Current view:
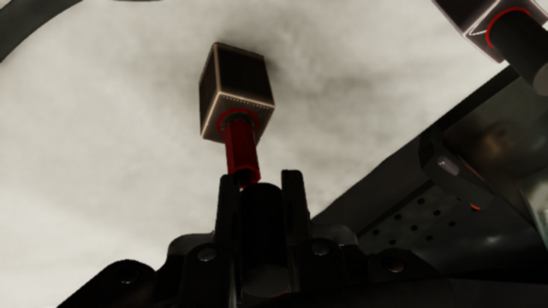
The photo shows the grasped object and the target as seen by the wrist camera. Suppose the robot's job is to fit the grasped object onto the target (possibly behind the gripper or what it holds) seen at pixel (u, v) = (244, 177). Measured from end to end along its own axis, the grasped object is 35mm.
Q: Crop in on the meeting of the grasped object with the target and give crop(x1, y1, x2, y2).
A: crop(150, 108, 350, 308)
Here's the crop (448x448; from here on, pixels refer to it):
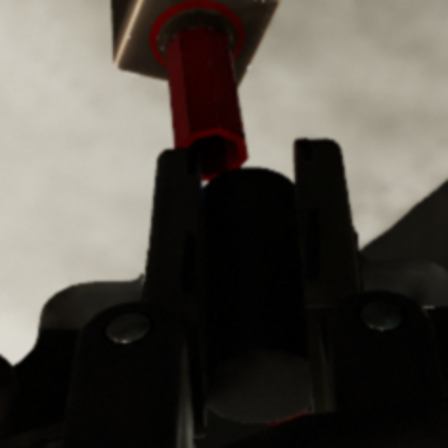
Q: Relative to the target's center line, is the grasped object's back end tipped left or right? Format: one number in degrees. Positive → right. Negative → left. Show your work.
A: Leading end at [248, 204]
30 mm back along its center line: [260, 359]
If it were straight, that would be at [272, 360]
The difference has a component of 12.4 px left
At about 7.23 px/mm, that's 12.4 / 7.23 = 1.7 mm
Its back end leans asin(1.7 / 30) = 3° that way, so its leading end points right
So: -3
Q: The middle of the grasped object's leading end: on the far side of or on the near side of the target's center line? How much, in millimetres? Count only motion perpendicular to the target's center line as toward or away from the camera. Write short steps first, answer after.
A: Leading end at [248, 204], target at [212, 155]
Gap along the axis ≈ 15.3 mm
Pushed straight on, it lands at [238, 138]
Its miss has a component of 12.8 px to the near side
Scale that way ≈ 4.25 px/mm
Offset = 12.8 / 4.25 = 3.0 mm
So: 3.0 mm to the near side
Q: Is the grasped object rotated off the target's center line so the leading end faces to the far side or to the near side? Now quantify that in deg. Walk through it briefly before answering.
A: Leading end at [248, 204]
30 mm back along its center line: [260, 359]
If it were straight, that would be at [272, 360]
The difference has a component of 3.1 px to the near side
At about 4.27 px/mm, that's 3.1 / 4.27 = 0.7 mm
Its back end leans asin(0.7 / 30) = 1° that way, so its leading end points to the far side
So: 1° to the far side
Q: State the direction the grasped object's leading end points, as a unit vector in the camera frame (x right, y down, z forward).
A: [-0.07, -0.64, 0.76]
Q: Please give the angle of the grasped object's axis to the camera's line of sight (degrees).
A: 46
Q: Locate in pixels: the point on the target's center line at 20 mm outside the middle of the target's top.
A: [223, 243]
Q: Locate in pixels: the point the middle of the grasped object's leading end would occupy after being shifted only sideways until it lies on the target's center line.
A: [220, 221]
